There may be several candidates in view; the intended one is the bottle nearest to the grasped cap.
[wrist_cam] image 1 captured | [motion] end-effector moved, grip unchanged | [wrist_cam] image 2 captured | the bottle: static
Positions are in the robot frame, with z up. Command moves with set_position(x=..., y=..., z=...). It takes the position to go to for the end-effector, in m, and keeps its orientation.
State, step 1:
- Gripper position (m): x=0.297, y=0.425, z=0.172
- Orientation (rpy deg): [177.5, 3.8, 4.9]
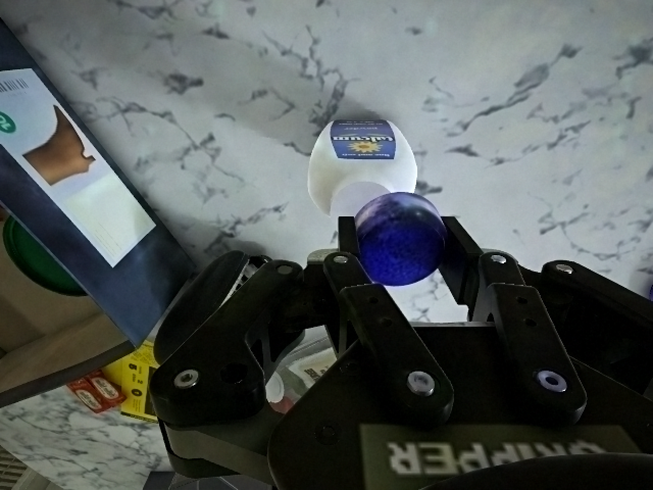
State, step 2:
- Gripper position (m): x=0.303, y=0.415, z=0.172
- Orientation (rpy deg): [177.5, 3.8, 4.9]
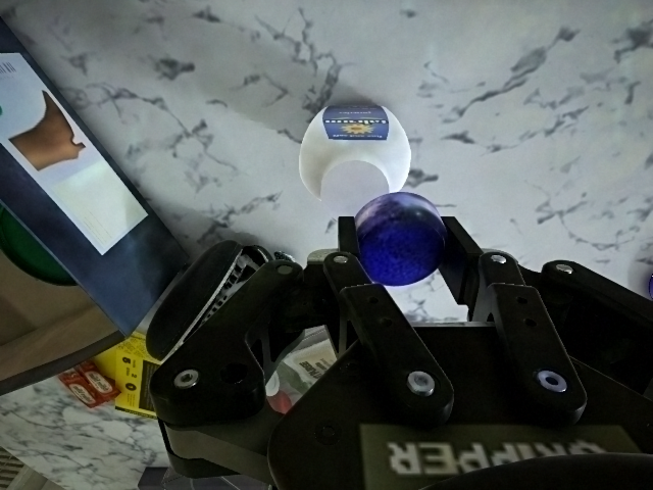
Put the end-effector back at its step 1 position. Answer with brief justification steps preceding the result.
Now at x=0.303, y=0.415, z=0.172
Move by x=-0.006, y=0.010, z=0.000
x: 0.303 - 0.006 = 0.297
y: 0.415 + 0.010 = 0.425
z: 0.172 + 0.000 = 0.172
Answer: set_position(x=0.297, y=0.425, z=0.172)
